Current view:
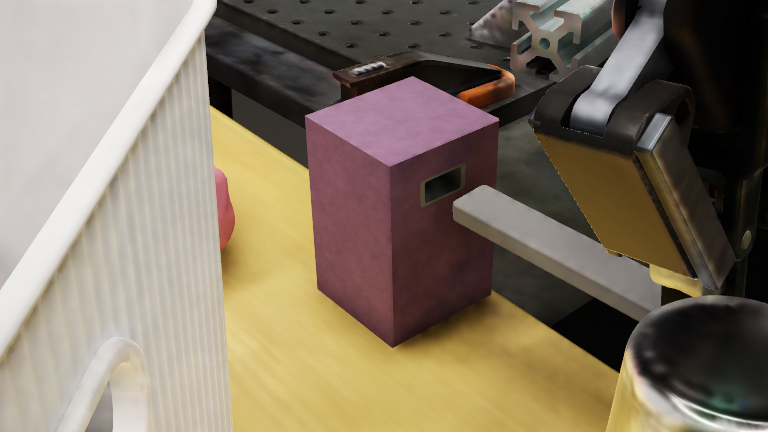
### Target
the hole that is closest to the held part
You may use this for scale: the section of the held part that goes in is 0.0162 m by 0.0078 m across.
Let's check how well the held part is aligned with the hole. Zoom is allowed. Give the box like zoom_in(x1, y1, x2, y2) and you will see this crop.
zoom_in(360, 100, 610, 350)
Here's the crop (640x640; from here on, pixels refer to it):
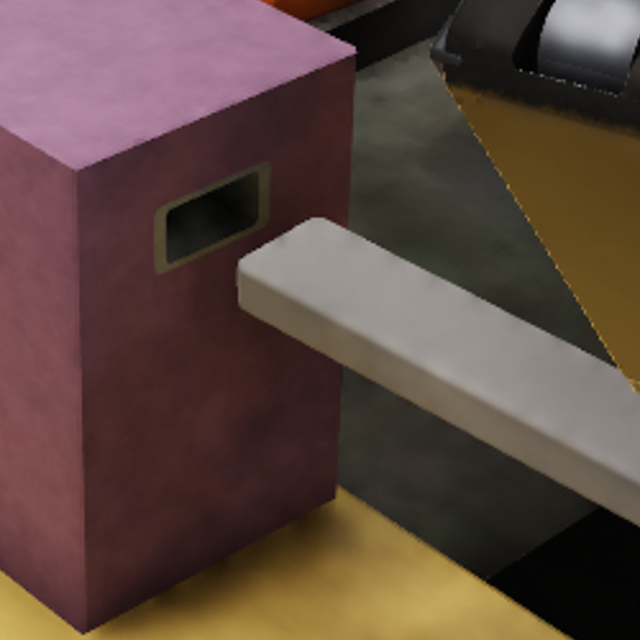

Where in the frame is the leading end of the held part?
x=270, y=258

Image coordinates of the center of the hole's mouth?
x=213, y=217

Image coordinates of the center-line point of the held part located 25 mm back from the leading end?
x=413, y=334

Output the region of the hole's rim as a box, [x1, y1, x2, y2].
[165, 169, 259, 265]

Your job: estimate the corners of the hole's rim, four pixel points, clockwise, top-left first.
x=165, y=211, x=259, y=169, x=258, y=223, x=165, y=265

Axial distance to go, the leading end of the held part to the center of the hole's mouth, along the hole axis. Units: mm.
10 mm

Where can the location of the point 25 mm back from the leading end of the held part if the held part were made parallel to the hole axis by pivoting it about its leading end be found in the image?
x=401, y=335

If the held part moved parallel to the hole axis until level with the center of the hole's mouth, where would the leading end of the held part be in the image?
x=219, y=228

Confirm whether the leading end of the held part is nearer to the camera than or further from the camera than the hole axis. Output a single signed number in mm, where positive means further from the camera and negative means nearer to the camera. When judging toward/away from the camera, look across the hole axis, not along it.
+2

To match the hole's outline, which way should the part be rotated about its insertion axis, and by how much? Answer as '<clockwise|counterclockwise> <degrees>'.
clockwise 4.9

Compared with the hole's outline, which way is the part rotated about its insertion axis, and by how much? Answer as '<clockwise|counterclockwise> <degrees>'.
counterclockwise 4.9

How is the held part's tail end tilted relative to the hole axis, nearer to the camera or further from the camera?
Further

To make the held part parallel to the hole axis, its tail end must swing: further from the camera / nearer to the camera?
Nearer
